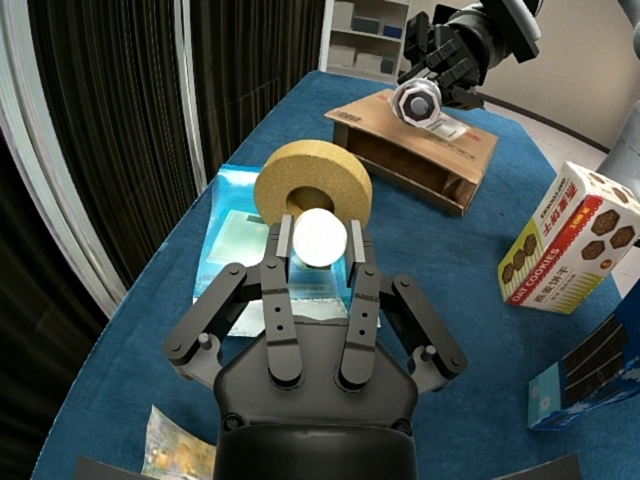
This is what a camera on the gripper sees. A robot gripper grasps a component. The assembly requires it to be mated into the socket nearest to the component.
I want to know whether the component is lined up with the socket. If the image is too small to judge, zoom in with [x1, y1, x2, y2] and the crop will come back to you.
[270, 160, 400, 290]
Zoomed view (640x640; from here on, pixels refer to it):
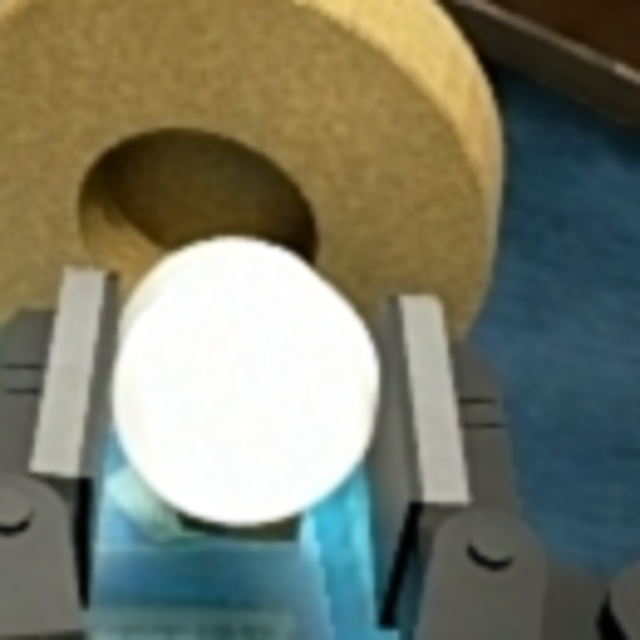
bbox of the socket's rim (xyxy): [77, 128, 318, 322]
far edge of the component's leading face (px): (205, 454)
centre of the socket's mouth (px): (196, 230)
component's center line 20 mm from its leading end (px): (244, 392)
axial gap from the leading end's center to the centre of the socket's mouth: 31 mm
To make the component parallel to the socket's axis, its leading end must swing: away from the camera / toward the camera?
toward
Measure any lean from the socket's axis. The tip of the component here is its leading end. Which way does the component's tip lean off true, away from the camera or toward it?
Away
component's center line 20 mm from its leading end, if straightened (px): (198, 454)
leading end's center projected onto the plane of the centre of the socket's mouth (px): (270, 211)
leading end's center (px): (229, 348)
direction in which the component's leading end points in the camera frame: [-0.10, -0.30, 0.95]
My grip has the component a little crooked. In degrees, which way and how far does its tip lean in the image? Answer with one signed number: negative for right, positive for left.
9°
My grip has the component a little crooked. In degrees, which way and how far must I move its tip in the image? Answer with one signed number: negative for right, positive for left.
-9°
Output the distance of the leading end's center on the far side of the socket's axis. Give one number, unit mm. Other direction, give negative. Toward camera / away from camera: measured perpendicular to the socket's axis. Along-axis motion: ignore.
-8
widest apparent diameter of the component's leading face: 228 px
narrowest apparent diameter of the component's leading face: 217 px
